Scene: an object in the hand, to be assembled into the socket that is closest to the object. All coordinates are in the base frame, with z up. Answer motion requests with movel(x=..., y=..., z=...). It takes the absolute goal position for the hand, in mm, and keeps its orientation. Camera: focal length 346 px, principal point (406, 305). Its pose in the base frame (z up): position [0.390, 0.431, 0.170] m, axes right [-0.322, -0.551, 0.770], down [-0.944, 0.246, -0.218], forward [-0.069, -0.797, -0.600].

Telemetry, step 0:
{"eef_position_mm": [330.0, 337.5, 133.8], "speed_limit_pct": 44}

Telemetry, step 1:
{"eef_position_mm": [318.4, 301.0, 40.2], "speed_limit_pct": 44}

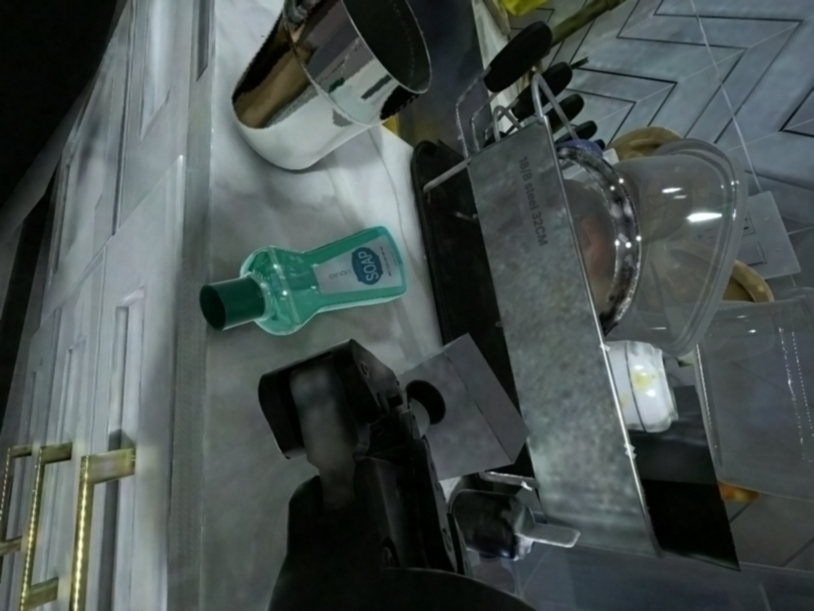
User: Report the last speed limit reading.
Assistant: 44%
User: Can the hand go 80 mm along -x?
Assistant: movel(x=238.4, y=301.0, z=40.2)
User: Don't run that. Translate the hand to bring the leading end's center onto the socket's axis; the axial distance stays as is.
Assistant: movel(x=323.9, y=301.0, z=49.2)
